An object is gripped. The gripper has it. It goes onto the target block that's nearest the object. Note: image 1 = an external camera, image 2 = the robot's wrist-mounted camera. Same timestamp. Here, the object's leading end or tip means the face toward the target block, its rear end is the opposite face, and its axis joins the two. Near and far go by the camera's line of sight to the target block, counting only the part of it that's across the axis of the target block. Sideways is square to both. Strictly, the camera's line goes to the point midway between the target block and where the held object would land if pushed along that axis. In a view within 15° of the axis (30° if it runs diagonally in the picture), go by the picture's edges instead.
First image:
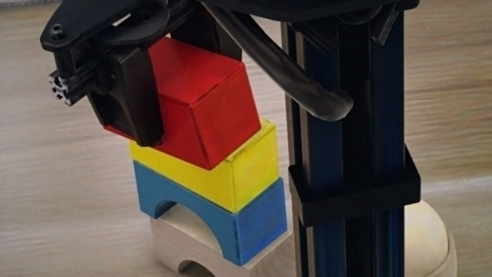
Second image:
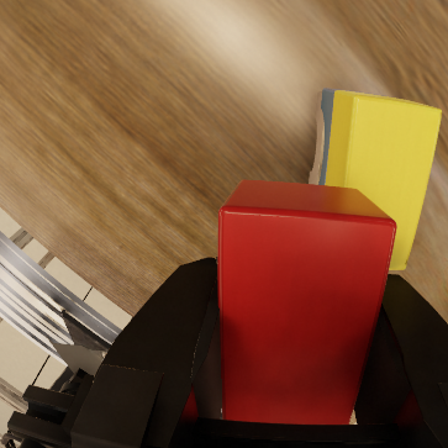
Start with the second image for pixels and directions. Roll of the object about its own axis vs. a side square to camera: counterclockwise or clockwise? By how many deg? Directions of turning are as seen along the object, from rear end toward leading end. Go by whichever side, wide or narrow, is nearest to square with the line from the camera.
clockwise, 7.9°
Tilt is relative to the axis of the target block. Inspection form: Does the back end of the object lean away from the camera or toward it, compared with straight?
The back end leans 9.2° toward the camera.
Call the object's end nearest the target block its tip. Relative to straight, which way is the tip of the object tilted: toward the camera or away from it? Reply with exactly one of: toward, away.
away
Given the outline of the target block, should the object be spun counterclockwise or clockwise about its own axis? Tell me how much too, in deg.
counterclockwise, 0.9°
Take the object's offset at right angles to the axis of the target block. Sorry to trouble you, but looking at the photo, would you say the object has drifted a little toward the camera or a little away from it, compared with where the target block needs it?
away
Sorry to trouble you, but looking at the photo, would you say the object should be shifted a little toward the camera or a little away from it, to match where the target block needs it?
toward
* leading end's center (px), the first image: (182, 128)
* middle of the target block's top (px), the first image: (199, 114)
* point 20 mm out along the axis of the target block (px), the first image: (195, 76)
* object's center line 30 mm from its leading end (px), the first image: (163, 65)
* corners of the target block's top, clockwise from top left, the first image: (122, 105), (171, 70), (278, 123), (229, 161)
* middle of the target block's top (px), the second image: (386, 193)
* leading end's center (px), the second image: (290, 292)
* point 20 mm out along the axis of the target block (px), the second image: (409, 218)
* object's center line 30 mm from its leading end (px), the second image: (294, 360)
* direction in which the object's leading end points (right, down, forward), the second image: [-0.01, -0.40, 0.92]
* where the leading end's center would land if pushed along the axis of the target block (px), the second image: (285, 250)
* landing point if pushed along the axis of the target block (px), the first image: (187, 175)
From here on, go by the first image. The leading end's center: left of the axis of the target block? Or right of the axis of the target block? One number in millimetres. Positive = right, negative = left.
-7.7
